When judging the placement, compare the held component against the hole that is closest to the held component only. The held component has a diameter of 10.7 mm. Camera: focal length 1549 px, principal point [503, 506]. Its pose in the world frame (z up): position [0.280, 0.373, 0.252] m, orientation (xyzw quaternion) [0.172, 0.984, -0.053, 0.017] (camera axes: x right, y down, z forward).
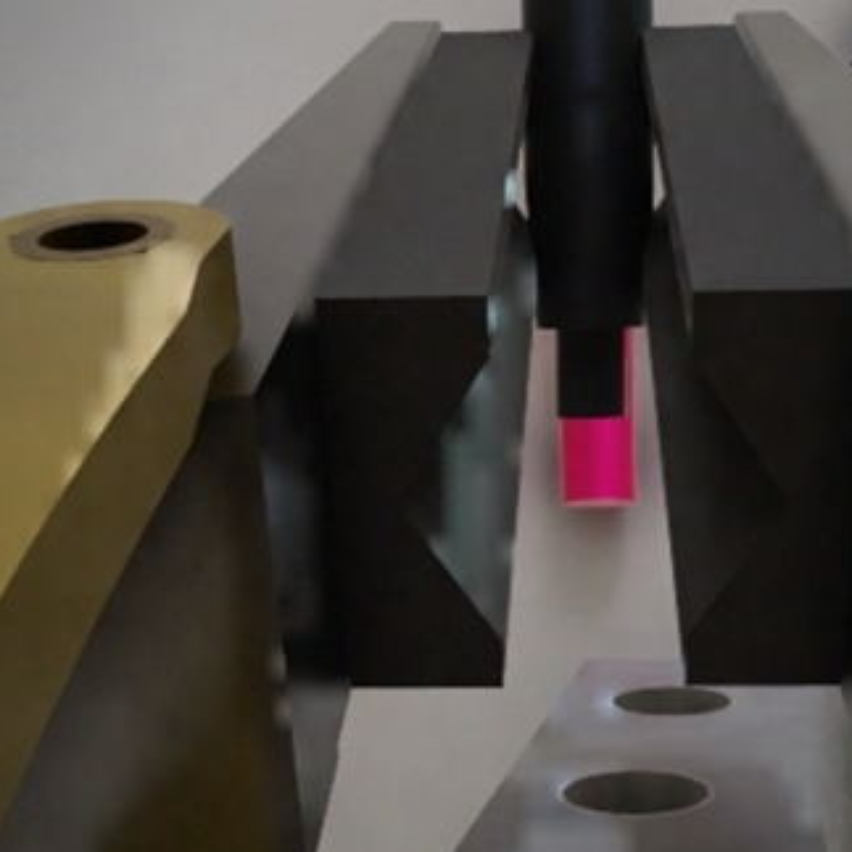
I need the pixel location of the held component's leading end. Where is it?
[591, 416]
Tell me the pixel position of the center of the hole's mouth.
[635, 791]
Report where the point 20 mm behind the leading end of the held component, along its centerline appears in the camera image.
[588, 176]
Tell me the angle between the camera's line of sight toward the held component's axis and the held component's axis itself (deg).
85°
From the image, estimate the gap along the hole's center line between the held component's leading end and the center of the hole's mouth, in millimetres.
31.1 mm
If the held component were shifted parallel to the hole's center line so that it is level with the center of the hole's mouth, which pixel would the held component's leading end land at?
[600, 772]
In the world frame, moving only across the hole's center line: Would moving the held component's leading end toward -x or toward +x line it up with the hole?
-x
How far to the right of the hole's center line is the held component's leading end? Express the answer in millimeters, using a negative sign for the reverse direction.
-3.0
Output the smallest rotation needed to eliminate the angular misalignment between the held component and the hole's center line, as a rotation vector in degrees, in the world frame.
[2, 0, 1]
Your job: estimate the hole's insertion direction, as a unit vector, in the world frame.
[0.31, 0.93, -0.21]
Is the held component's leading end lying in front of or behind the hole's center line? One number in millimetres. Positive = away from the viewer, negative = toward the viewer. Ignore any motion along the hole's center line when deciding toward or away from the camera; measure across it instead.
5.8
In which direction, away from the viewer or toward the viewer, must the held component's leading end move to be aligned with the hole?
Toward
